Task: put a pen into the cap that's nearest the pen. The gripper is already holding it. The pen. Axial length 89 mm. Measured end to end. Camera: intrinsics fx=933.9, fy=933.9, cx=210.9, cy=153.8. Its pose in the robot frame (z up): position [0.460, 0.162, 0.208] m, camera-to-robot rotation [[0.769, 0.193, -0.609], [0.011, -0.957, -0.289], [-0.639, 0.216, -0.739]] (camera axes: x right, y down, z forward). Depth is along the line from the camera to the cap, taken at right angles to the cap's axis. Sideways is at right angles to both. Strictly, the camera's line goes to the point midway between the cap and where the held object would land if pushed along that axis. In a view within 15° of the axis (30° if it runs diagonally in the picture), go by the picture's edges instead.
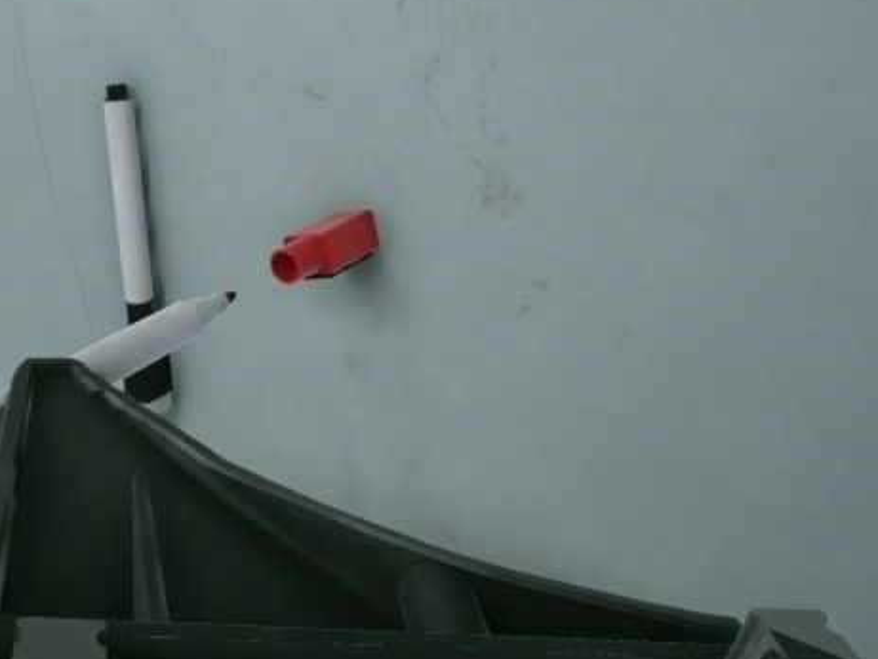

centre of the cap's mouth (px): (284, 267)
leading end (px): (234, 294)
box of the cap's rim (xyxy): [272, 252, 297, 281]
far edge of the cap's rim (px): (274, 272)
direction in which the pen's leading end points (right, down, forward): [0.63, -0.22, 0.75]
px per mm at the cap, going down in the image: 4.1
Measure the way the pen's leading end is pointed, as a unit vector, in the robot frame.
[-0.01, 0.00, -1.00]
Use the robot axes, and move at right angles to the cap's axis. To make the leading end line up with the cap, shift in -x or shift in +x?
+x
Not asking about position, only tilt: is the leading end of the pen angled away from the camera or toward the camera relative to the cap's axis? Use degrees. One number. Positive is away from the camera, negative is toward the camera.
0.7
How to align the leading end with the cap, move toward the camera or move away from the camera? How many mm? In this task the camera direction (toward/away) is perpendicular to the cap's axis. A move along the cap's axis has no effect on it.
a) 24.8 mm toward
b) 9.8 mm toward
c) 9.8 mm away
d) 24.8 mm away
b
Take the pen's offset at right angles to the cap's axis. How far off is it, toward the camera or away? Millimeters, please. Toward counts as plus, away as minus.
-9.8 mm
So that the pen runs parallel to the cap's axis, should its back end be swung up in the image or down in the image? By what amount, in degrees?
up, 0.3 deg
